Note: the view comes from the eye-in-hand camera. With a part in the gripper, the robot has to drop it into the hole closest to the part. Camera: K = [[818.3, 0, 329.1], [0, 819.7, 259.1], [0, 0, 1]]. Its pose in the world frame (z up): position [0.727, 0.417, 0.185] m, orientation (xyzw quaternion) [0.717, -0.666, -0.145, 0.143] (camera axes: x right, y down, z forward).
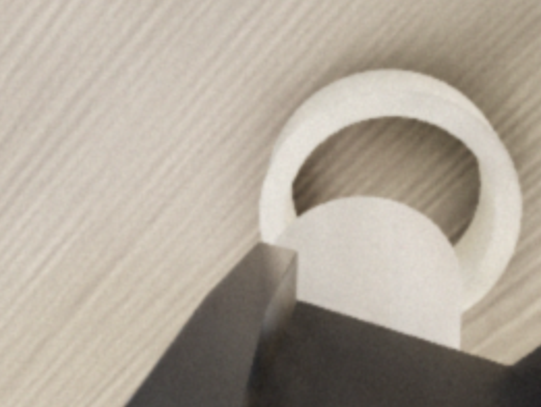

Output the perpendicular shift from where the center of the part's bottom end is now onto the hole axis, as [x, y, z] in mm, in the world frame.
[-2.1, -5.3, 0.0]

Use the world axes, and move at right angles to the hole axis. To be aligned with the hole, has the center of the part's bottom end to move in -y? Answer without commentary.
yes

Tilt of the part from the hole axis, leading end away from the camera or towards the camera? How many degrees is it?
away, 0.2 deg

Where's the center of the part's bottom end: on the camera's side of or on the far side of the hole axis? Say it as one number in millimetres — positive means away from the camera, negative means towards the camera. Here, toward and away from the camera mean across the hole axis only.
-3.0

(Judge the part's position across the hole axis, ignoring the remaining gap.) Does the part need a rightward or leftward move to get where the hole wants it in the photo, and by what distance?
Rightward, 4.8 mm

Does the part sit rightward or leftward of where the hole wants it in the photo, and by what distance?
Leftward, 4.8 mm

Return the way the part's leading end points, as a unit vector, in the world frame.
[-0.01, 0.02, -1.00]

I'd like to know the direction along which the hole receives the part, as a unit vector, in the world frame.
[0.00, 0.00, -1.00]

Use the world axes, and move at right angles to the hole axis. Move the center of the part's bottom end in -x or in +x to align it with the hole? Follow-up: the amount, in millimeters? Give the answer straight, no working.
-x, 2.1 mm
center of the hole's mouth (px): [390, 220]
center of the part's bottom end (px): [361, 290]
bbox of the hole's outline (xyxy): [286, 116, 494, 314]
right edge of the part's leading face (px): [461, 280]
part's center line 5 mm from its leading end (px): [362, 308]
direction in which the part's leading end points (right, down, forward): [0.00, -0.39, 0.92]

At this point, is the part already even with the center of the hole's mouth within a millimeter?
no
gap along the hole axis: 30.4 mm
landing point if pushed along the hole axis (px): [357, 205]
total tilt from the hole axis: 1.2 deg
